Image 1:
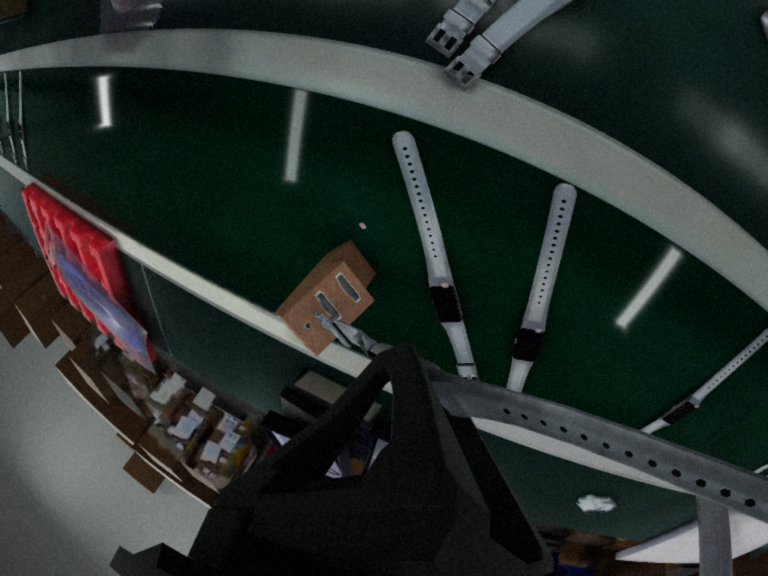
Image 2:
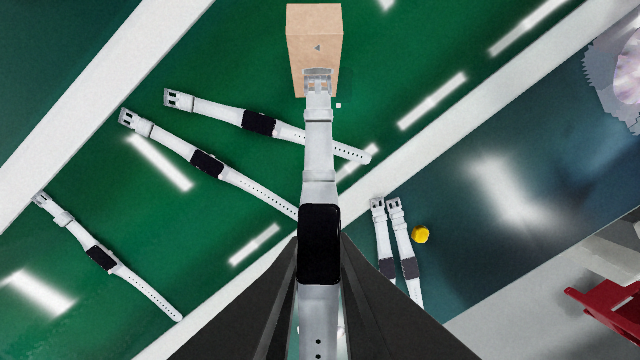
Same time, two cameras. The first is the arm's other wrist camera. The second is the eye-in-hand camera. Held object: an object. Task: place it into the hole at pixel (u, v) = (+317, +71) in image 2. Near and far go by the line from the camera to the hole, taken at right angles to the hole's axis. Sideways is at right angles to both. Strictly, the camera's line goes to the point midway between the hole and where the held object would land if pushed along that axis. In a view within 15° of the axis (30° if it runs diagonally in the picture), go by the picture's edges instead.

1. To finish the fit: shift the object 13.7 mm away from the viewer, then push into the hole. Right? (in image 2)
Yes. It's already straight, so go ahead.
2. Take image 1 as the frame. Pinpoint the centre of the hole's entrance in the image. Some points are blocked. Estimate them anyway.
[328, 306]
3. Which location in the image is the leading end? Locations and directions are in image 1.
[322, 323]
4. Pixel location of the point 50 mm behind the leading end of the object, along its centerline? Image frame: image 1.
[350, 337]
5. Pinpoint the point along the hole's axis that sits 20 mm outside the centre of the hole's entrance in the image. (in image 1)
[336, 309]
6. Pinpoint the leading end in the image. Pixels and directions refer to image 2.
[317, 75]
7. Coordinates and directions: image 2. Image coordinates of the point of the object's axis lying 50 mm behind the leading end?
[317, 133]
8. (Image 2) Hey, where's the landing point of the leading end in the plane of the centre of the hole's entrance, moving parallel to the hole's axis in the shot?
[317, 56]
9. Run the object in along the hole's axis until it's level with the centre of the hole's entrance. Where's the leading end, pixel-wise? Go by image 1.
[315, 319]
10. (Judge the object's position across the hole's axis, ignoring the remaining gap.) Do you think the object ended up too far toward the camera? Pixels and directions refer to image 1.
Yes
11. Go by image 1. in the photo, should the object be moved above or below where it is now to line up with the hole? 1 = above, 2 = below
1
